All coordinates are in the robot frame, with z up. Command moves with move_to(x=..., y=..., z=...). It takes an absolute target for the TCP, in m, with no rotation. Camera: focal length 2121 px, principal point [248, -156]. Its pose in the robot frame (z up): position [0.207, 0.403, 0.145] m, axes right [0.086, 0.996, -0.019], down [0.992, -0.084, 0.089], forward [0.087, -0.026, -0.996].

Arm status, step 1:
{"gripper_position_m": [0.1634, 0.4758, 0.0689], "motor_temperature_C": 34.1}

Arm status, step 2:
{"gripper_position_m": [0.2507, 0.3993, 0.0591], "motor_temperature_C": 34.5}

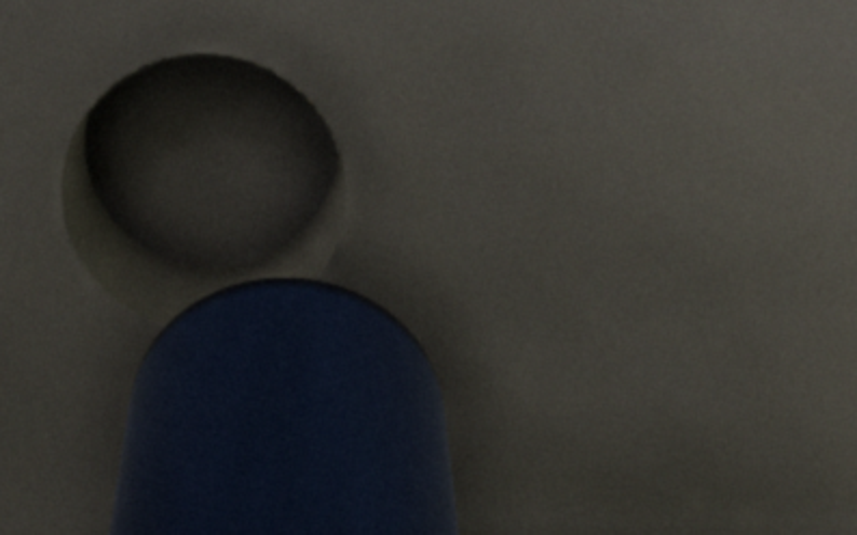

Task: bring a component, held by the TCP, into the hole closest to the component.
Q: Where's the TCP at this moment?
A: [0.2507, 0.3993, 0.0591]
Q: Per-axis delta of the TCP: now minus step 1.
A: [0.0873, -0.0765, -0.0098]
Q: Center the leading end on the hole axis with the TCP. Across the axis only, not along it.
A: move_to(x=0.2439, y=0.3949, z=0.0591)
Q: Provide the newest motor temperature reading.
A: 34.5 C
